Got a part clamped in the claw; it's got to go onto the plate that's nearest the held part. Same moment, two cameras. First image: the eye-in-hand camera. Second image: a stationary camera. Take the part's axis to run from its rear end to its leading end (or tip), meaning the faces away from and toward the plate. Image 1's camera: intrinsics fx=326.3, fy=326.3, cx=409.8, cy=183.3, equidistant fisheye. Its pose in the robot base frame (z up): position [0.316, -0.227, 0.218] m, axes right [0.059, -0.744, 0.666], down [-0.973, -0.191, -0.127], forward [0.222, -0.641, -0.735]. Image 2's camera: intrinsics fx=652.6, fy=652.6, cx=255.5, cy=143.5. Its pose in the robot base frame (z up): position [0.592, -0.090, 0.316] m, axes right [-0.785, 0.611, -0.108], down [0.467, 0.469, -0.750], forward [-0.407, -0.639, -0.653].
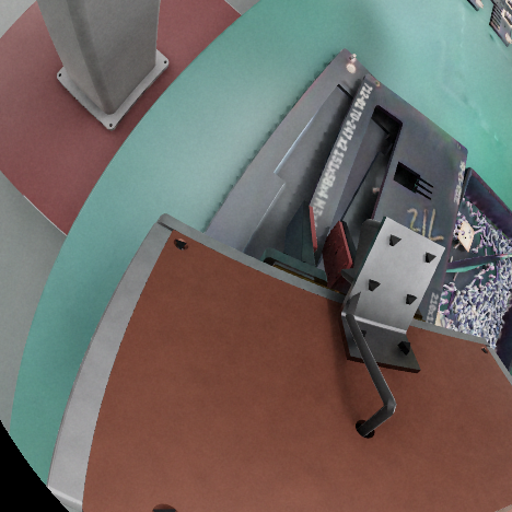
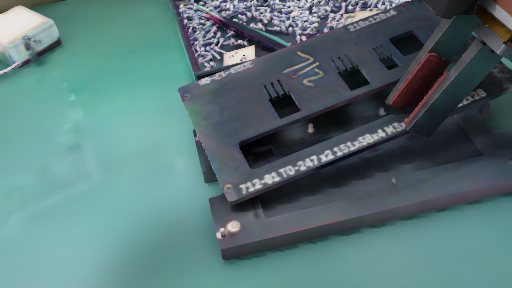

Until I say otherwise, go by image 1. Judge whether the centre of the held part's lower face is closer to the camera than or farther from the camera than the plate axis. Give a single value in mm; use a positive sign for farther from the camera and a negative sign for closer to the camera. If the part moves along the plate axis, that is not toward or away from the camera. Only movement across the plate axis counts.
+29.0

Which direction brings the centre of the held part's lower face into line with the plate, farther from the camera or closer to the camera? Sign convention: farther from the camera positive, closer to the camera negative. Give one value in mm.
-29.0

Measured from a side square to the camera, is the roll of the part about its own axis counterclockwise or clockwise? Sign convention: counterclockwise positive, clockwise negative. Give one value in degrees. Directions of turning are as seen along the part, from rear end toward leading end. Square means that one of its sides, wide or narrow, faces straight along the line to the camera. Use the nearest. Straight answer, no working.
-35

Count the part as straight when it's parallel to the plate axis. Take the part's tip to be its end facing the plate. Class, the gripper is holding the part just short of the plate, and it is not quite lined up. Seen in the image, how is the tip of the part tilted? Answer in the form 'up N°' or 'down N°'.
down 7°

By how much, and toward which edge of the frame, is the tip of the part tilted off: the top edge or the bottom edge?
7° toward the bottom edge

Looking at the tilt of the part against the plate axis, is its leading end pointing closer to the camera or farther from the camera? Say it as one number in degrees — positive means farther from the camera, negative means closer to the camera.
+1

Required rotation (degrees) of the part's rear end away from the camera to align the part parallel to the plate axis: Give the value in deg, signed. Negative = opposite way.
+1

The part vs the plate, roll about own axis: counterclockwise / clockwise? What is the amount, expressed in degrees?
counterclockwise, 8 degrees

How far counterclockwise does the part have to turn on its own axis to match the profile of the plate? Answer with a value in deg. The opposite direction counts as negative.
-8
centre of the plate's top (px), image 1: (333, 193)
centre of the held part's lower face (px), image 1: (387, 226)
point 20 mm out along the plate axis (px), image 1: (347, 190)
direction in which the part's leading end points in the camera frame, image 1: [-0.63, 0.24, 0.74]
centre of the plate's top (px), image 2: (355, 148)
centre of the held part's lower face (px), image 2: (340, 89)
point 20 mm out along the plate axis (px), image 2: (354, 126)
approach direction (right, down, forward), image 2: [0.11, 0.75, 0.65]
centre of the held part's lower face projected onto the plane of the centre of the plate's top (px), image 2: (341, 113)
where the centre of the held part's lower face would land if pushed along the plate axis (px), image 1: (370, 227)

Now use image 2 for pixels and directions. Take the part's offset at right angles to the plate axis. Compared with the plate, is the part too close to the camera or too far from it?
Too far

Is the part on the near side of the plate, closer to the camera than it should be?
No
